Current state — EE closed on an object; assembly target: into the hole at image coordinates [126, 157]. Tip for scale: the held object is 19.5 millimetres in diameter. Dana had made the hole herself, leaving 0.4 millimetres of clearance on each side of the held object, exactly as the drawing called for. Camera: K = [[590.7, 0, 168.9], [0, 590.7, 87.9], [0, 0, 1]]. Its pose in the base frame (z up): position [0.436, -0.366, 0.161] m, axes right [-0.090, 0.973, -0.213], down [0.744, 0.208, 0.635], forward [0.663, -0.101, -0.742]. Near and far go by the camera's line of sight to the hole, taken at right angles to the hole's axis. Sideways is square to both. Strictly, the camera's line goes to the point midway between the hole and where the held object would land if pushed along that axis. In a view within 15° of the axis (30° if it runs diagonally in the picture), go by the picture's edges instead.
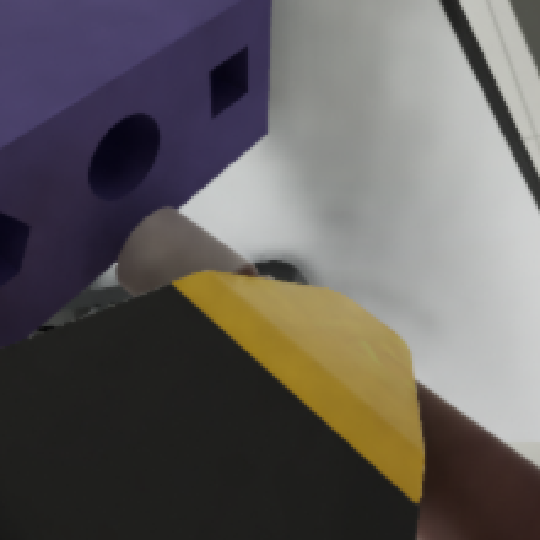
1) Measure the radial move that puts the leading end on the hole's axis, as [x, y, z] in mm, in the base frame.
[-16.5, -0.5, -5.2]
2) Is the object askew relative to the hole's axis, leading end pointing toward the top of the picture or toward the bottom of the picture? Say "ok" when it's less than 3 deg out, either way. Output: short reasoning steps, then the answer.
Leading end at [146, 245]
50 mm back along its center line: [357, 409]
If it were straight, that would be at [357, 403]
The difference has a component of 6.7 px toward the bottom of the picture
At about 6.19 px/mm, that's 6.7 / 6.19 = 1.1 mm
Its back end leans asin(1.1 / 50) = 1° that way, so its leading end points toward the top of the picture
So: ok
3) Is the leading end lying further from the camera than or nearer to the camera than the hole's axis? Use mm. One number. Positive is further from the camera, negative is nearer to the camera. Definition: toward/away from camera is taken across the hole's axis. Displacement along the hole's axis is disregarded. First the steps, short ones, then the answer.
Leading end at [146, 245], hole at [126, 157]
Gap along the axis ≈ 9.0 mm
Pushed straight in, it lands at [118, 224]
Its miss has a component of 31.6 px further from the camera
Scale that way ≈ 2.64 px/mm
Offset = 31.6 / 2.64 = 12.0 mm
So: 12.0
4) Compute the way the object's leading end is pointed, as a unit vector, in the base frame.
[0.11, -0.86, -0.51]
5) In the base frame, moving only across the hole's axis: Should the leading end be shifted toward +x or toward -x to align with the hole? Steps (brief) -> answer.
Move toward the bottom of the picture ≈ -12.5 mm, along [0.53, -0.36, 0.77]
Move further from the camera ≈ -12.0 mm, along [0.83, 0.42, -0.37]
x: -12.5 × 0.53 + -12.0 × 0.83 = -16.6 mm
So: -x
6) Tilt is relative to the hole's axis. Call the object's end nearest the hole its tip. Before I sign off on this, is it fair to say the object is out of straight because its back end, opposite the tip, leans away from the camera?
Yes
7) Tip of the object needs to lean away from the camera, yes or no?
Yes
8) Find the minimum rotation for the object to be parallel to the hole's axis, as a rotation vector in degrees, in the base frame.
[1, -2, 4]
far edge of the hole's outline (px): [147, 174]
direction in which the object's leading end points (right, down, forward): [-0.73, -0.42, 0.54]
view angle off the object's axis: 64 deg
